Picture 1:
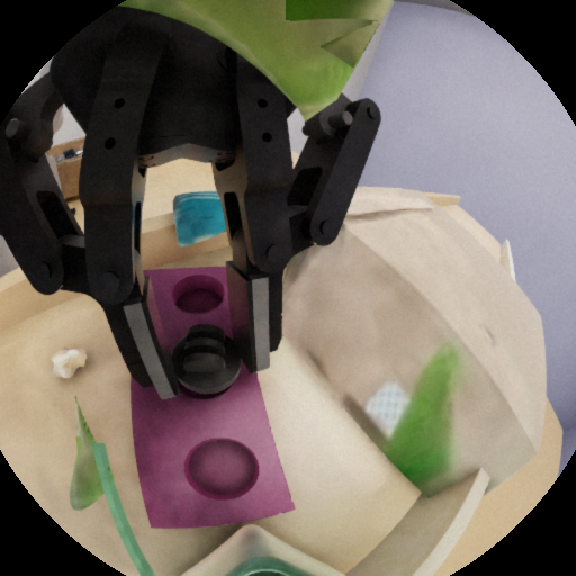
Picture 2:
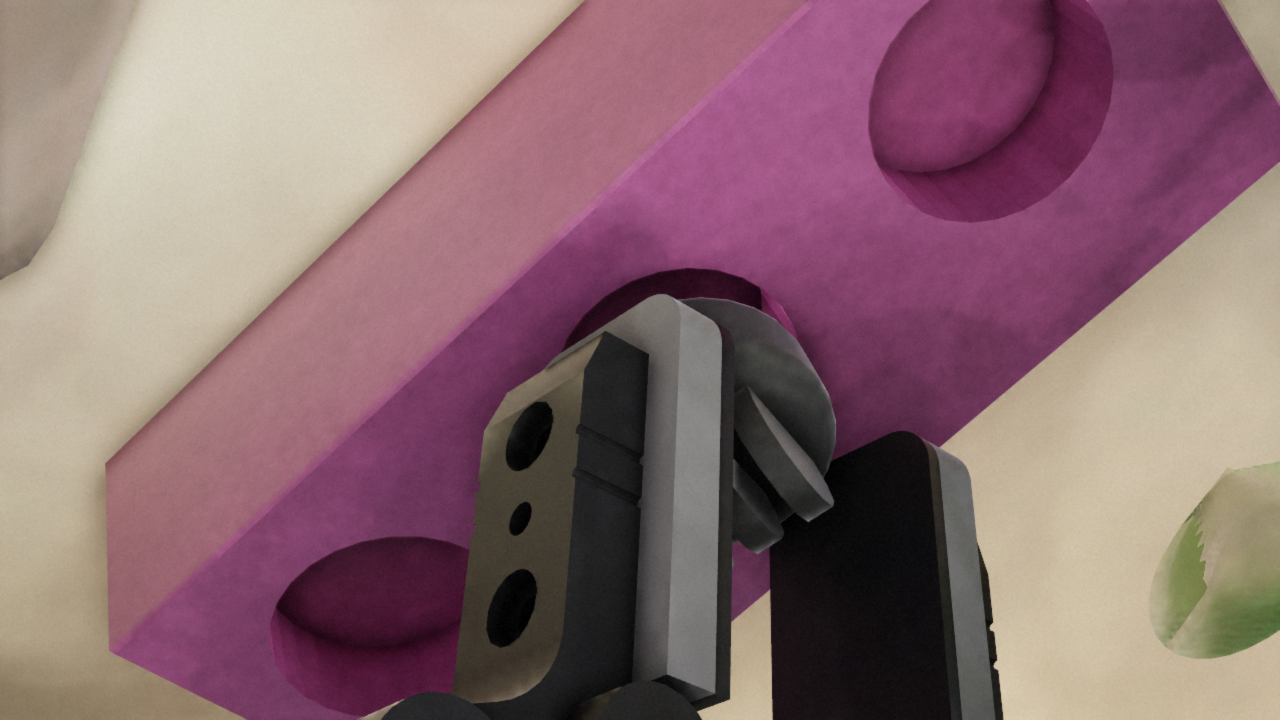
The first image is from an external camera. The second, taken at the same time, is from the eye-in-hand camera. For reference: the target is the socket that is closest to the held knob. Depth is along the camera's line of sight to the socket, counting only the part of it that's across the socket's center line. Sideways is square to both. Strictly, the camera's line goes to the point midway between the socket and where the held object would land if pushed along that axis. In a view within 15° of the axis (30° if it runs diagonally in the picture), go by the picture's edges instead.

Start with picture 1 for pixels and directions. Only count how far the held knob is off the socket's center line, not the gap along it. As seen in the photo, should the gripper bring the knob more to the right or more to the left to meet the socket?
It should bring it more to the left.
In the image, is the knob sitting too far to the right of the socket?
Yes
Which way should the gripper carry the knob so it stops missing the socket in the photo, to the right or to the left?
It should carry it to the left.
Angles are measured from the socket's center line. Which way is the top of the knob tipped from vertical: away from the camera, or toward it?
away
